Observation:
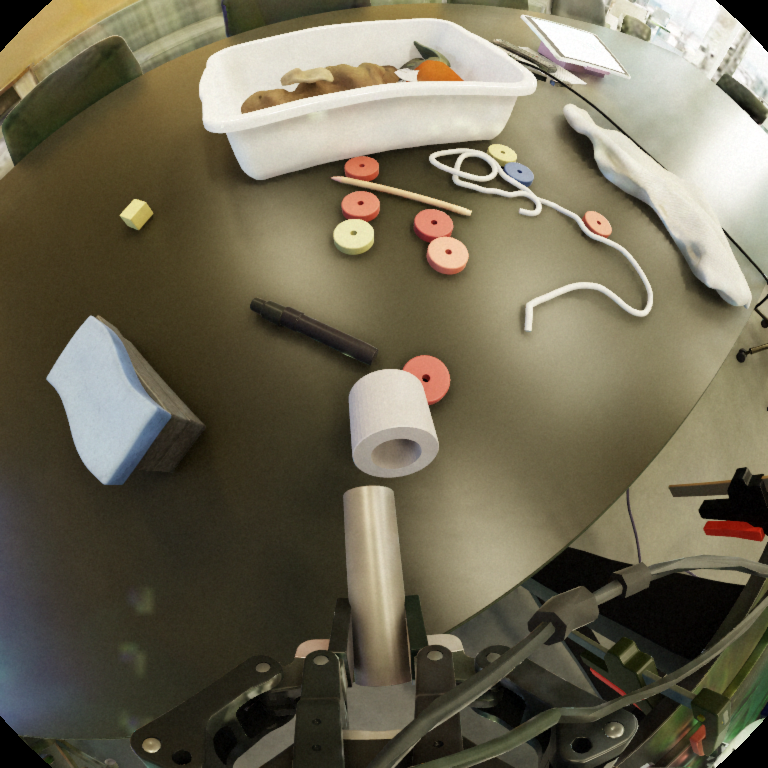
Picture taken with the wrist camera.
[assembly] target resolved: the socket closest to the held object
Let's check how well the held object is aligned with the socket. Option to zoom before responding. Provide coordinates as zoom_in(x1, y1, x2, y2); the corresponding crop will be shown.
zoom_in(130, 360, 490, 720)
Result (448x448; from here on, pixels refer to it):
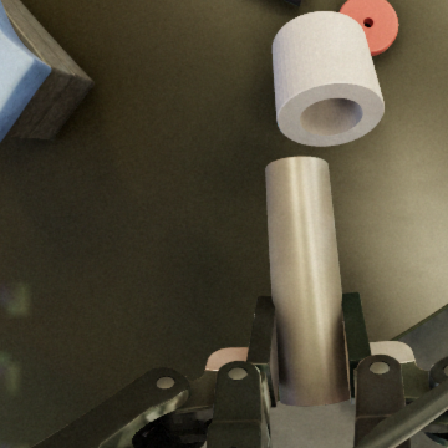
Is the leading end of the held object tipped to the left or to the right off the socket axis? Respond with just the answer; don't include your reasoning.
Right
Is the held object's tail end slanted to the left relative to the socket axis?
Yes
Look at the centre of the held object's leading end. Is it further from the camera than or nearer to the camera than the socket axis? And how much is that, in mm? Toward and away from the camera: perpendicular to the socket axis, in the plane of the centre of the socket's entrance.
Nearer, 3.3 mm
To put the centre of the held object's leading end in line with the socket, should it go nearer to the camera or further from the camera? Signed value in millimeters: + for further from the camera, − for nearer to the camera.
3.3
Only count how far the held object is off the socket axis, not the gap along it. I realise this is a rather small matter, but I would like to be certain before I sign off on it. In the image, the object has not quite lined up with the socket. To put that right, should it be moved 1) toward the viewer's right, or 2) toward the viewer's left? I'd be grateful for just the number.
1
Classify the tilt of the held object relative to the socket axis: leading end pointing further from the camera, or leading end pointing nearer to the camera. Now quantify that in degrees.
Nearer, 9°
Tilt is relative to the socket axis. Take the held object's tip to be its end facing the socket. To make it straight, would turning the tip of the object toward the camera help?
No
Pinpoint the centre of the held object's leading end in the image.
(296, 167)
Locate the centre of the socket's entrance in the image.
(331, 117)
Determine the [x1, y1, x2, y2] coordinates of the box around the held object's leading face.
[265, 155, 328, 177]
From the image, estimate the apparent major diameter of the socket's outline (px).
64 px
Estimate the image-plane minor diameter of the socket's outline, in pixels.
36 px
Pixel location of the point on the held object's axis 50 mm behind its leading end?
(307, 295)
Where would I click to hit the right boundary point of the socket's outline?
(363, 113)
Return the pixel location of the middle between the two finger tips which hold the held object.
(310, 315)
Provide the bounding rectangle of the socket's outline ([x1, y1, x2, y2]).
[299, 97, 363, 135]
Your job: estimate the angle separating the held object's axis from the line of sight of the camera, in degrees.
70°
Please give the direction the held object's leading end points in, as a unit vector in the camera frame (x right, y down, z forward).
[-0.09, -0.78, 0.62]
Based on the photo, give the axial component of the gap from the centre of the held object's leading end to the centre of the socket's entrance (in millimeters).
23.8 mm
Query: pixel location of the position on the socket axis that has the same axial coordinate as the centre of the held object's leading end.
(339, 165)
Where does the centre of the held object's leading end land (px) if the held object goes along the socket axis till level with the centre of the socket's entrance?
(291, 118)
